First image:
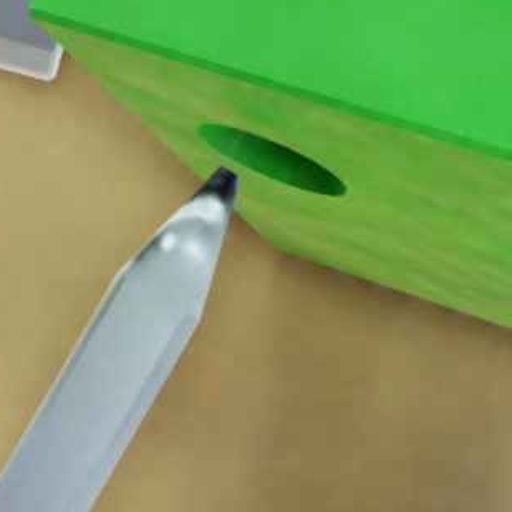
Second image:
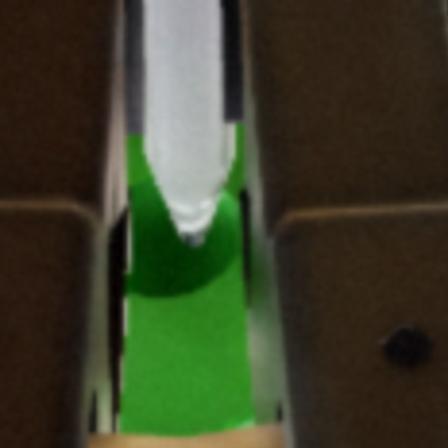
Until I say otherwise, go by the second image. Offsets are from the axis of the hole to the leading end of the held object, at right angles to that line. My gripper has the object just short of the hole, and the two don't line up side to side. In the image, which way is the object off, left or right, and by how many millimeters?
Right, 2.0 mm
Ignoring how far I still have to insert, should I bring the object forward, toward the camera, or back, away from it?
I should bring it back.
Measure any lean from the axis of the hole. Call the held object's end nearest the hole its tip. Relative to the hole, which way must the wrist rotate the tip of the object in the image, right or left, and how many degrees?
Right, 7.7 degrees
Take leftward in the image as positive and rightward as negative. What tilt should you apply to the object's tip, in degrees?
-7.7°
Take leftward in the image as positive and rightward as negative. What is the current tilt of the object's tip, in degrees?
7.7°
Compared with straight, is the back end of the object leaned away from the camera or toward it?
Away from the camera
